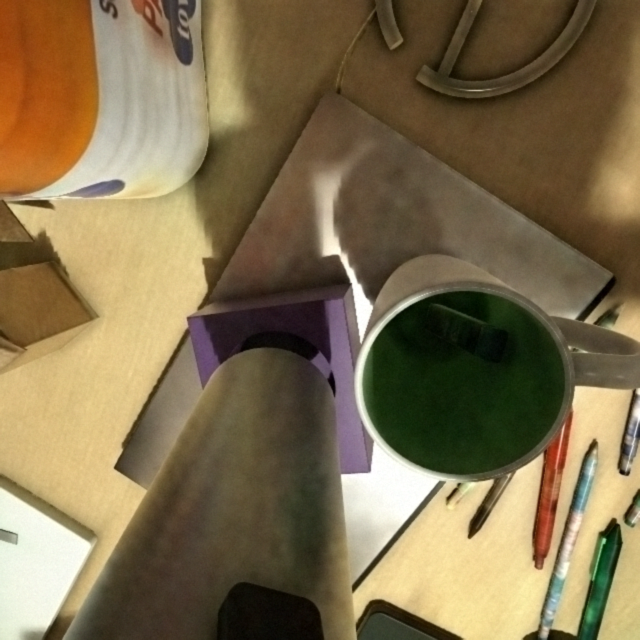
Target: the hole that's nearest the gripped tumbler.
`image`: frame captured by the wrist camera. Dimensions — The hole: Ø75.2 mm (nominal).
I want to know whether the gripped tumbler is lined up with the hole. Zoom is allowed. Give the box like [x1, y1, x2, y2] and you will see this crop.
[100, 190, 480, 570]
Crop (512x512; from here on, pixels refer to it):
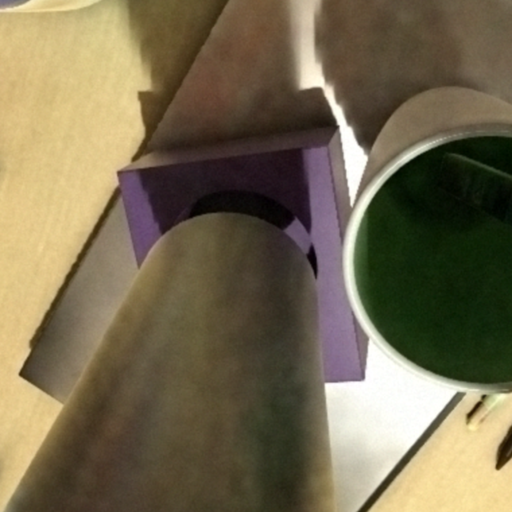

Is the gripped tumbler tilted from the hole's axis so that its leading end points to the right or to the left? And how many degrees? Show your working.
Leading end at [228, 292]
50 mm back along its center line: [213, 365]
If it were straight, that would be at [189, 354]
The difference has a component of 22.3 px to the right
At about 2.9 px/mm, that's 22.3 / 2.9 = 7.7 mm
Its back end leans asin(7.7 / 50) = 9° that way, so its leading end points to the left
Answer: left, 9°

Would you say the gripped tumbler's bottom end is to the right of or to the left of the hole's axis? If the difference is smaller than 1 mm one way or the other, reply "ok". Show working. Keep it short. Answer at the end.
Leading end at [228, 292], hole at [239, 265]
Gap along the axis ≈ 46.5 mm
Pushed straight in, it lands at [253, 252]
Its miss has a component of 14.6 px to the right
Scale that way ≈ 2.05 px/mm
Offset = 14.6 / 2.05 = 7.1 mm
Answer: right

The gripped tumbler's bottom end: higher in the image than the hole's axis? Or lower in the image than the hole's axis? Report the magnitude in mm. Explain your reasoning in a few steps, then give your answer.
Leading end at [228, 292], hole at [239, 265]
Gap along the axis ≈ 46.5 mm
Pushed straight in, it lands at [253, 252]
Its miss has a component of 13.9 px toward the top of the picture
Scale that way ≈ 1.97 px/mm
Offset = 13.9 / 1.97 = 7.1 mm
Answer: higher, 7.1 mm

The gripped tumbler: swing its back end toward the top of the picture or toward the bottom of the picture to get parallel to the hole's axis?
up

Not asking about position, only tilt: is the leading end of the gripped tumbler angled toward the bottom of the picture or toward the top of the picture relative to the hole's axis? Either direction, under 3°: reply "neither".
up

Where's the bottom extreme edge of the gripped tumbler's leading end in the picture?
[231, 367]

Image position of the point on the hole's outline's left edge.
[164, 261]

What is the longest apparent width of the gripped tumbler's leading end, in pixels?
175 px

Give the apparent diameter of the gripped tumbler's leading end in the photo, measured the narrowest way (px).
155 px

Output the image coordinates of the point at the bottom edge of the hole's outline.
[241, 337]

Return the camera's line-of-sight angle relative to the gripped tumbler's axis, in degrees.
29°

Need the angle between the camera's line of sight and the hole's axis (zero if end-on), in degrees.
26°

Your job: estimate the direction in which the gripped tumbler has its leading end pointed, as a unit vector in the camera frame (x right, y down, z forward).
[0.01, -0.32, 0.95]
